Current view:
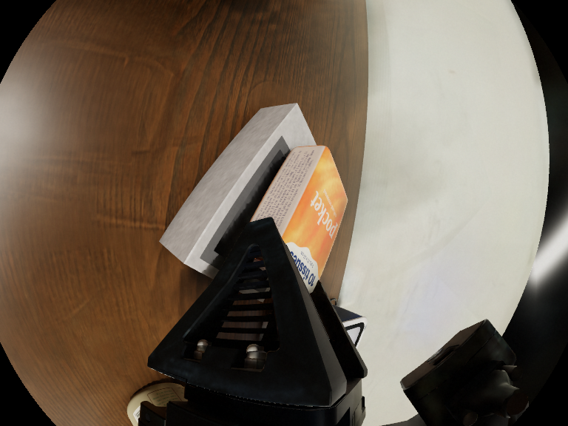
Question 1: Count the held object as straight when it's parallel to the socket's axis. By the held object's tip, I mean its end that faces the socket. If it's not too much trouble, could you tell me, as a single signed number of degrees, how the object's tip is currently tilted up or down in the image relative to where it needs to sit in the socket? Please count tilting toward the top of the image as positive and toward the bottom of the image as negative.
-4°
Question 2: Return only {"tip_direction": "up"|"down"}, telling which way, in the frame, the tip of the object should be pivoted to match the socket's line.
{"tip_direction": "up"}
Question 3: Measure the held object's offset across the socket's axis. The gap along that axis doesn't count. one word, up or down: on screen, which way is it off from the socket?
up
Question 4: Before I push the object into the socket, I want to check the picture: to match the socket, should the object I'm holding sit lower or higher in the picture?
lower
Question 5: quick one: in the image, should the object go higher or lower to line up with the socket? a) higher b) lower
b
